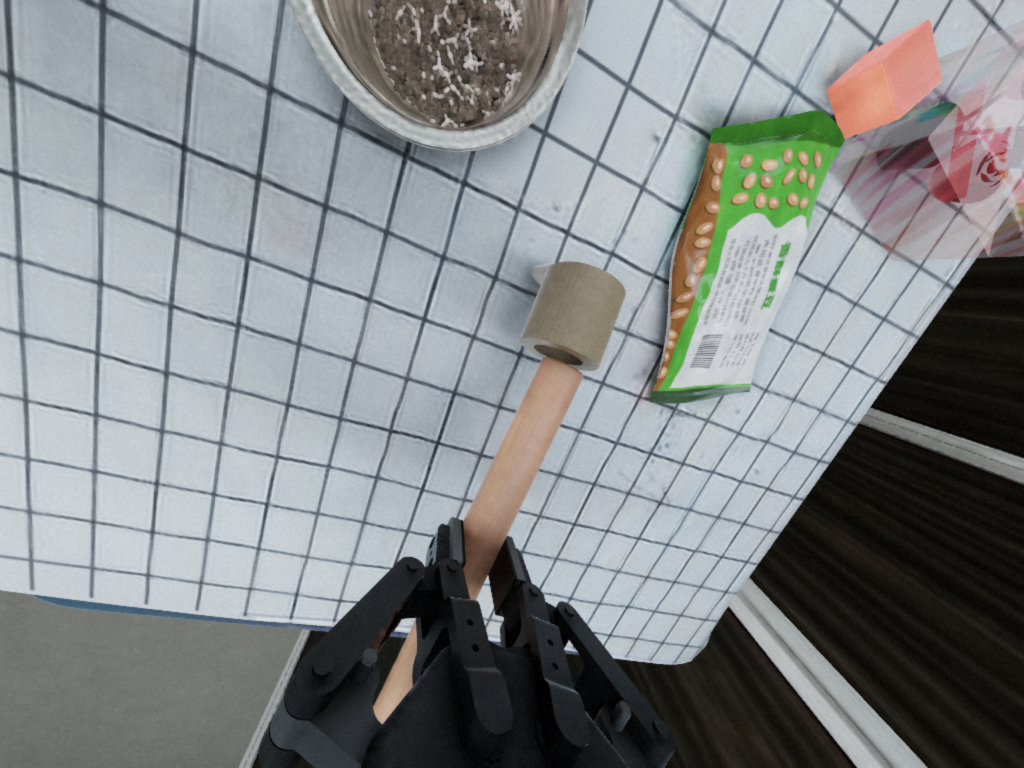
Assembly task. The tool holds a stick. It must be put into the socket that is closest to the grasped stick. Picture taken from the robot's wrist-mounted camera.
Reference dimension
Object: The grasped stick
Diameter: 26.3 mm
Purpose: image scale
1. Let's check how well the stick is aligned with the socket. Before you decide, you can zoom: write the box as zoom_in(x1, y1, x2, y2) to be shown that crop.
zoom_in(460, 310, 680, 530)
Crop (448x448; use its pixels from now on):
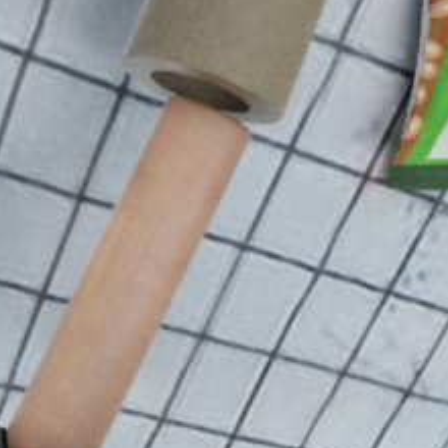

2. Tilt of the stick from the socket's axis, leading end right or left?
right

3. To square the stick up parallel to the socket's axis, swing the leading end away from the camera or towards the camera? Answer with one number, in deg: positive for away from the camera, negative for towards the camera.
4

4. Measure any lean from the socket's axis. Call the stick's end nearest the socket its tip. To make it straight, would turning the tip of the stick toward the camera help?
No

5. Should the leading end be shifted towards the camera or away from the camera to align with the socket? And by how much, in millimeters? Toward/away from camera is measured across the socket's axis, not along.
Can't tell exactly from this view: somewhere between 14 mm towards and 2 mm towards. A closer look or another angle would help.
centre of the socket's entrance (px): (199, 92)
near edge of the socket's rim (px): (203, 80)
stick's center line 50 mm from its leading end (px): (135, 269)
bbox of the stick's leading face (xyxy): [170, 92, 253, 132]
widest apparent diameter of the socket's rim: 105 px
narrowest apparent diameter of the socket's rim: 24 px
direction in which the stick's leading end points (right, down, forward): [0.44, -0.90, 0.01]
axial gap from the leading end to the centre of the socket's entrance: 3 mm
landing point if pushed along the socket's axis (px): (215, 102)
